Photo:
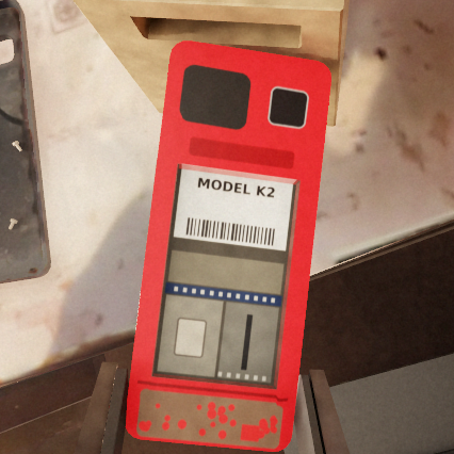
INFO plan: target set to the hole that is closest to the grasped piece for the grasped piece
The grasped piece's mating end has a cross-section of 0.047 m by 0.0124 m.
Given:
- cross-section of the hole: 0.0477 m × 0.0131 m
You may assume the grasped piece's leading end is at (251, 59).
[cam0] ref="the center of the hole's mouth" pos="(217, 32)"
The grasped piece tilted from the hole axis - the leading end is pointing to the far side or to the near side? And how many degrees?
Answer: 0.7° to the near side

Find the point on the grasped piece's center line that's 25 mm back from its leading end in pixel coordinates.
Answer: (241, 141)

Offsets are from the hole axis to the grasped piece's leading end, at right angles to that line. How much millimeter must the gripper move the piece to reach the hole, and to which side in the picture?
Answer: 10.7 mm to the left

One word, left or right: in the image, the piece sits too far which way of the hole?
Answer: right

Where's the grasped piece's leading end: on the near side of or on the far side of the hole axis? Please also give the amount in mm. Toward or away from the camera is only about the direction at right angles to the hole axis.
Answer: 8.3 mm to the far side

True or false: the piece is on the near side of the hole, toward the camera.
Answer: False

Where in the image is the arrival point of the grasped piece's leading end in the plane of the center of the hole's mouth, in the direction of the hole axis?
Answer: (252, 51)

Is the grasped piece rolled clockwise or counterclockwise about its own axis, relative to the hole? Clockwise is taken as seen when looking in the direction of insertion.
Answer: clockwise

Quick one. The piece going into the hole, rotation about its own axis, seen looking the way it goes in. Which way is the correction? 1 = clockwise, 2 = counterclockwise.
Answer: 2

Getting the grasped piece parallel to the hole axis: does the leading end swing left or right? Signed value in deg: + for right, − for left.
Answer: 0.6

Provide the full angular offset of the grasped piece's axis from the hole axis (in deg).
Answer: 0.9
